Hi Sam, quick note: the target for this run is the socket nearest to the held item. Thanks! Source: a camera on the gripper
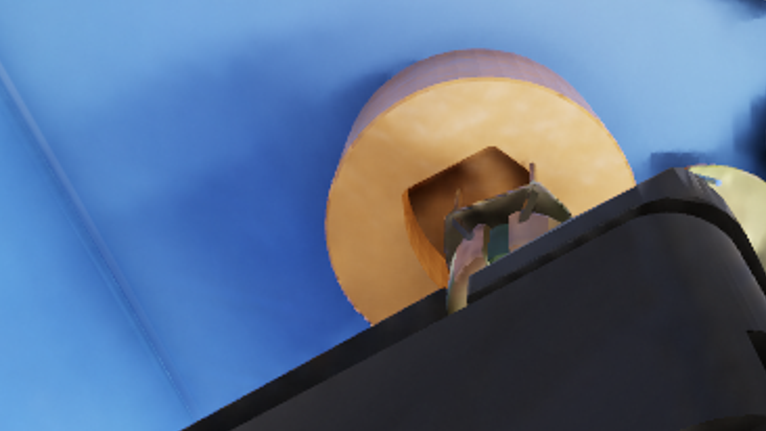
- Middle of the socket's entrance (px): (487, 236)
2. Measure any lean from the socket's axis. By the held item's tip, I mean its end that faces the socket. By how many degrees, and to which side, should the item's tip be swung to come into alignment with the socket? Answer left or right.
6.3 degrees, left
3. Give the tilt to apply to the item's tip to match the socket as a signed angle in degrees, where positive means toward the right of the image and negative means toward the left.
-6.3°
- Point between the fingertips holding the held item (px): (523, 282)
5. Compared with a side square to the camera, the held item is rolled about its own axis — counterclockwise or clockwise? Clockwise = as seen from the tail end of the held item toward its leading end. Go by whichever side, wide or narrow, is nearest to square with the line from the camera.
Counterclockwise
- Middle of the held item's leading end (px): (520, 236)
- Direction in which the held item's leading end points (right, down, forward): [-0.02, -0.50, 0.87]
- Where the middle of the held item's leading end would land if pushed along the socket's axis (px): (520, 234)
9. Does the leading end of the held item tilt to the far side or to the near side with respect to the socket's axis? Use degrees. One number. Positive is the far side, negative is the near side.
-1.7
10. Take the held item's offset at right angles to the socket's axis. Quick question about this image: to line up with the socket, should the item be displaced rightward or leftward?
It should be displaced leftward.
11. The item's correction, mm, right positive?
-6.9 mm
